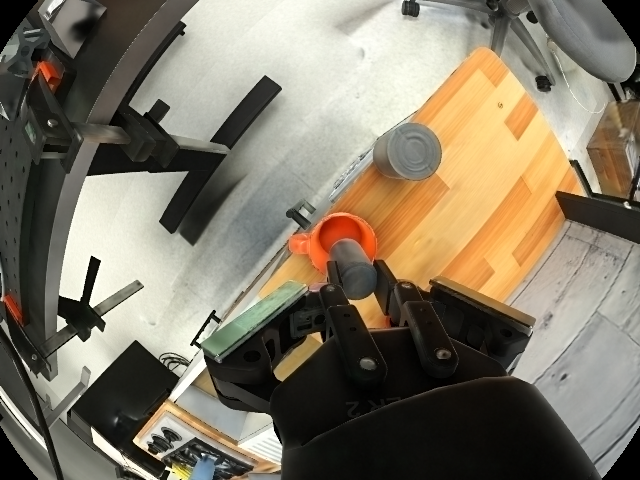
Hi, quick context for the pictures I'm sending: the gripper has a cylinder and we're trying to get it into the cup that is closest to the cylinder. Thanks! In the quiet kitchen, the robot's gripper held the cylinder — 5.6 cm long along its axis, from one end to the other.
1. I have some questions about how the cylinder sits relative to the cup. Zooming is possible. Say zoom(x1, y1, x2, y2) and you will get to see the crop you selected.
zoom(270, 170, 420, 320)
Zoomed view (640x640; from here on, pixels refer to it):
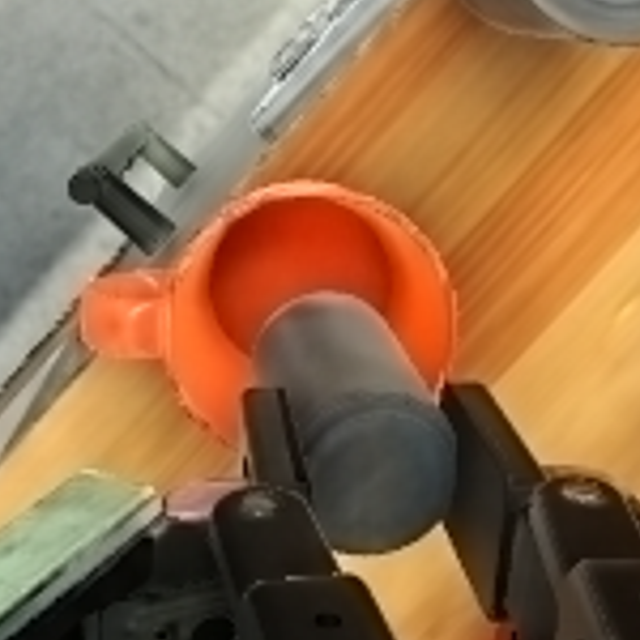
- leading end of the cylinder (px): (323, 360)
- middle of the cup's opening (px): (310, 334)
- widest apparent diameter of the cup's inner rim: 279 px
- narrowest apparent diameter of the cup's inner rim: 265 px
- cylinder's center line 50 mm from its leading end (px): (371, 471)
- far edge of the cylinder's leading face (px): (336, 425)
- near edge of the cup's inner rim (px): (281, 198)
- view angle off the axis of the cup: 17°
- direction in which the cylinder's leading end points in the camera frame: [-0.05, -0.28, 0.96]
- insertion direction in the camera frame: [0.03, -0.26, 0.97]
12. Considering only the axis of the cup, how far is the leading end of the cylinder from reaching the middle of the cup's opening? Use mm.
Can't tell exactly at this size: roughly 0 to 9 mm. A closer look would help.
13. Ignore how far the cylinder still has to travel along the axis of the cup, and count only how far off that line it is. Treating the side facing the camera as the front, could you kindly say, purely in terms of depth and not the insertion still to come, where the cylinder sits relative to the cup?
Behind it
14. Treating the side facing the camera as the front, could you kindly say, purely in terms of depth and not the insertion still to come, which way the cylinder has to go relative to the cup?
Toward the front
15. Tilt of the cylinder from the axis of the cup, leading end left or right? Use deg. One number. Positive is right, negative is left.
-4
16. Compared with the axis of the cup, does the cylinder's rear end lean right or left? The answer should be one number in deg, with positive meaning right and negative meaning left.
4
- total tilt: 5°
